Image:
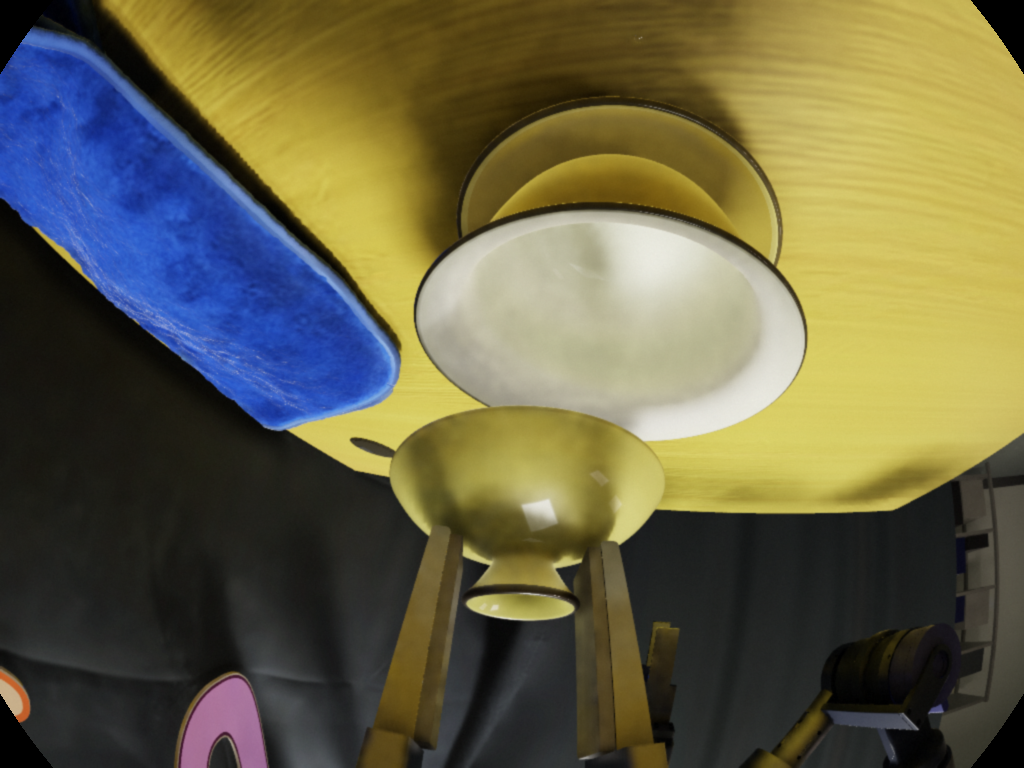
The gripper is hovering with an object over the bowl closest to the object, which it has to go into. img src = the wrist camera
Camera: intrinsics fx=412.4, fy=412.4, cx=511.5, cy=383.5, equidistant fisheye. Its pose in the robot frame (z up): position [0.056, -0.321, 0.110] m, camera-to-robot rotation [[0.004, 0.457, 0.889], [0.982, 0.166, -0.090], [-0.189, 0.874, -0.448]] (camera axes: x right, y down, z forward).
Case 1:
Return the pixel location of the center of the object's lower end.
[526, 496]
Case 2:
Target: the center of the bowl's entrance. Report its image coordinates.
[606, 367]
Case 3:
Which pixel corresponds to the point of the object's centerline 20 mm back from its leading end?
[522, 563]
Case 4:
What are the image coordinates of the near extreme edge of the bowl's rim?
[642, 218]
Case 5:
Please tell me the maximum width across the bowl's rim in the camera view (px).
374
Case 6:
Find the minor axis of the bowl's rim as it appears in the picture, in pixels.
215
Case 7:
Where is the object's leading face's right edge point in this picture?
[658, 498]
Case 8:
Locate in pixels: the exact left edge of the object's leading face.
[394, 486]
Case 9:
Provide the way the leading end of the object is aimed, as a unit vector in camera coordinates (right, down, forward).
[0.06, -0.70, 0.71]
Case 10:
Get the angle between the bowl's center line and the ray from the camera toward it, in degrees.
59
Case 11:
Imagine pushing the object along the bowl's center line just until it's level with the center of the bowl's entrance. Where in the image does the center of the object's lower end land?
[541, 412]
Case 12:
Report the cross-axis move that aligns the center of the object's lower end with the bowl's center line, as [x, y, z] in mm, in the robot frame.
[-31.5, 13.2, 0.0]
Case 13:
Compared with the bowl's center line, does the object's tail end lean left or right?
Right
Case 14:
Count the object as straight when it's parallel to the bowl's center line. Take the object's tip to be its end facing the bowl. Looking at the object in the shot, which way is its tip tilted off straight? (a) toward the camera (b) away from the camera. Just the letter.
b
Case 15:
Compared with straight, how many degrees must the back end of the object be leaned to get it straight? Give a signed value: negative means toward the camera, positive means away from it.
+18°
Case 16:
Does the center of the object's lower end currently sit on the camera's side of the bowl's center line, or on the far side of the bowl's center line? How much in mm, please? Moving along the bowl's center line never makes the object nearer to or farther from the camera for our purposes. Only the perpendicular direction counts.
30.7 mm to the far side
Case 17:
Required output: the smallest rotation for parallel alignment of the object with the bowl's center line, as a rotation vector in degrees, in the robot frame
[7, 18, 0]
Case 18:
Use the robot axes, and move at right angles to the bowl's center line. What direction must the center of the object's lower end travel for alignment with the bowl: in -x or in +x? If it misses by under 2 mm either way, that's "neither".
-x
